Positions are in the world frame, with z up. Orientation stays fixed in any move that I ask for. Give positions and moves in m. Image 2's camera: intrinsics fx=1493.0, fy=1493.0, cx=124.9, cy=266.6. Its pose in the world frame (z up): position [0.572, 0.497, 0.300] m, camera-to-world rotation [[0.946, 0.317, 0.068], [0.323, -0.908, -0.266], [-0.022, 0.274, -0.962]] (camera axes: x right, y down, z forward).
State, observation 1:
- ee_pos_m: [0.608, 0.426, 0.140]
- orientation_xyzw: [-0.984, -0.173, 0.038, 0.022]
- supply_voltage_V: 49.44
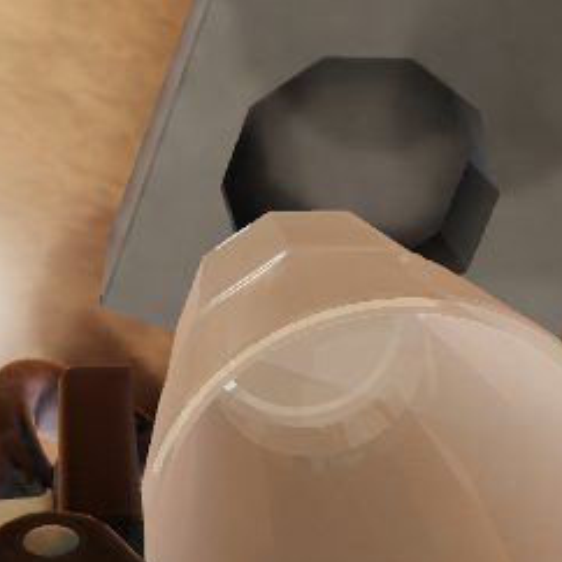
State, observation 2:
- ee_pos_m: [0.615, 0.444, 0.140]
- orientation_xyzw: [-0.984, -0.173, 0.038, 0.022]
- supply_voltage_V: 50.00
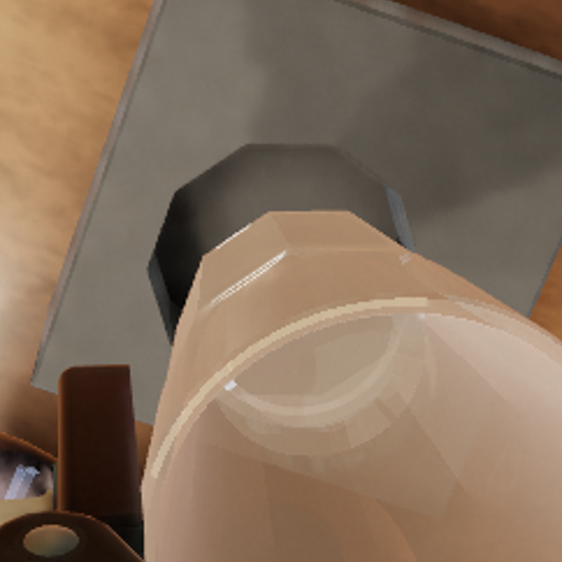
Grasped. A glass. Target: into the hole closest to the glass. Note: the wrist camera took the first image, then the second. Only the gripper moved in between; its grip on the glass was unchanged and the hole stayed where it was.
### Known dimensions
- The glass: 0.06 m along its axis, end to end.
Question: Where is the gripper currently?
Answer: [0.615, 0.444, 0.140]
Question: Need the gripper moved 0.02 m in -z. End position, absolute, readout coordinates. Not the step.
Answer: [0.615, 0.444, 0.120]
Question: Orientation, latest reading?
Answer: [-0.984, -0.173, 0.038, 0.022]
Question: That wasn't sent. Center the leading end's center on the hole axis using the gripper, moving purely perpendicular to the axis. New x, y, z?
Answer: [0.619, 0.438, 0.140]
